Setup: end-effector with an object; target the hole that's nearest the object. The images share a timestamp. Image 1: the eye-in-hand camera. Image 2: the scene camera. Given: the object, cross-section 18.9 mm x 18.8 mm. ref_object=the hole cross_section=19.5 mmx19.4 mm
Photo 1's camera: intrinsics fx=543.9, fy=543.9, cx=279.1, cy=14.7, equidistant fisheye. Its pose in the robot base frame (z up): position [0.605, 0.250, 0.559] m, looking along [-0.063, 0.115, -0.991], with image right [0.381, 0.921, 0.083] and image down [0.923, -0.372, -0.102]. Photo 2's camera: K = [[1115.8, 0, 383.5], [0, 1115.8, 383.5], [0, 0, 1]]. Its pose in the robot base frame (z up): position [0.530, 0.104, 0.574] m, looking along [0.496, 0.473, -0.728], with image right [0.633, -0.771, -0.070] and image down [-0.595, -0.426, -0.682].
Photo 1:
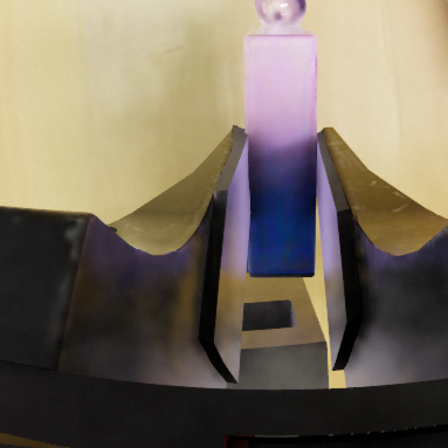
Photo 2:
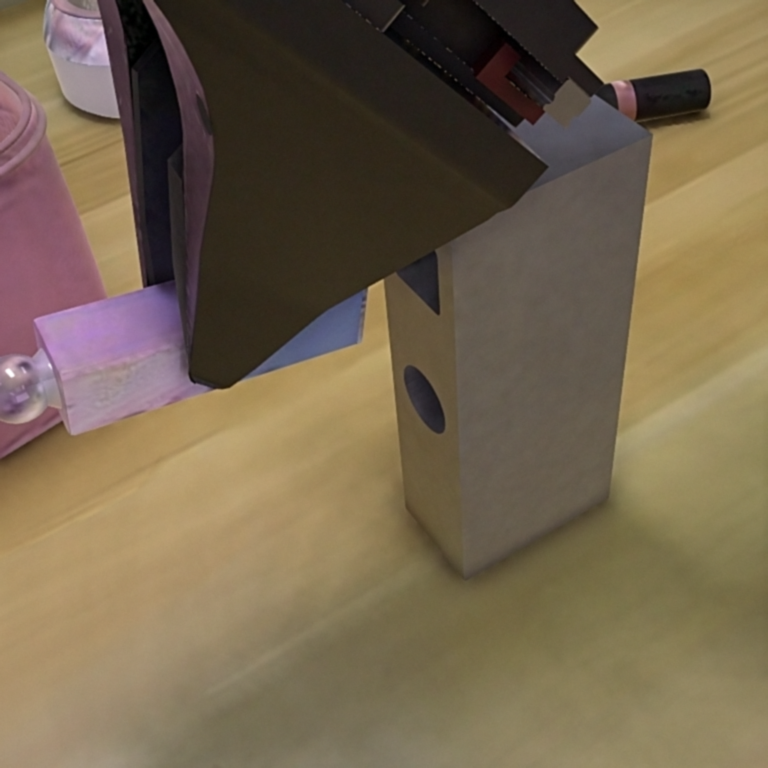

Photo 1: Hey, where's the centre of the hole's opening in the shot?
(260, 315)

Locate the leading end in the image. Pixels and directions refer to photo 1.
(281, 263)

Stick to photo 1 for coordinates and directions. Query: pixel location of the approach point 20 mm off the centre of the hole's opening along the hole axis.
(255, 253)

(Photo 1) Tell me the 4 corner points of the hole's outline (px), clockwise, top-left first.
(227, 304), (290, 299), (298, 326), (226, 332)

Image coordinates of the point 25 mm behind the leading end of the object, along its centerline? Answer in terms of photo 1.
(281, 186)

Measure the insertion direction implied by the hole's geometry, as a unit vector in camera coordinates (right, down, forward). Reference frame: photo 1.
[0.06, 0.99, -0.10]

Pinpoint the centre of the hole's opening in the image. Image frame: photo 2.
(414, 262)

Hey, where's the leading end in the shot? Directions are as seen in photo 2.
(347, 289)

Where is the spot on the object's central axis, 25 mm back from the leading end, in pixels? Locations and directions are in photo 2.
(246, 319)

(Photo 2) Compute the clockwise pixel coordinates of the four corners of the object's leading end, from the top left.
(331, 233), (369, 284), (362, 344), (326, 293)

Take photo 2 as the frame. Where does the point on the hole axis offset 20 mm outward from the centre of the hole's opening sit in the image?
(338, 298)

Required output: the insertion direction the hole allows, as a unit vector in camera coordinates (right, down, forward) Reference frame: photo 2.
[0.85, -0.42, 0.32]

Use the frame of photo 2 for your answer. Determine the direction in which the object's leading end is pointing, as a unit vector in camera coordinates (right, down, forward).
[0.87, -0.30, 0.39]

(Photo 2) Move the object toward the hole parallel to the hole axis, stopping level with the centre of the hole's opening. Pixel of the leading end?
(398, 265)

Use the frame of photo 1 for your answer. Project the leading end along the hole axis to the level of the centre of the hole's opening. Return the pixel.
(284, 304)

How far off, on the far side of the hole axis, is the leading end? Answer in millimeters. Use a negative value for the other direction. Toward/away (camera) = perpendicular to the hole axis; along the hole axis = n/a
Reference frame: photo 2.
9.6

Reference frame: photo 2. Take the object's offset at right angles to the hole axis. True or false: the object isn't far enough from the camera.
False

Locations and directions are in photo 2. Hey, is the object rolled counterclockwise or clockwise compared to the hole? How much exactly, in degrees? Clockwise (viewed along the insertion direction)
clockwise, 5°

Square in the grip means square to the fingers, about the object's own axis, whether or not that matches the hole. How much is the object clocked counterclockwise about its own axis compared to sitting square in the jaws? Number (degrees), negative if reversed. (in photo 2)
0

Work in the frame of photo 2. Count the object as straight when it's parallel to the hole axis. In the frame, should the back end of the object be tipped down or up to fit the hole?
down

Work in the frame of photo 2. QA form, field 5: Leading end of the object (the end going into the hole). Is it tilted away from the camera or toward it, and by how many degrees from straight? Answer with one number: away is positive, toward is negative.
4°

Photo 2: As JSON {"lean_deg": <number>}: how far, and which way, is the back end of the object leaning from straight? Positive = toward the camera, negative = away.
{"lean_deg": 4}

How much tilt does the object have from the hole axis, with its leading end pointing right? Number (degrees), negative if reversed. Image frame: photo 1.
-3
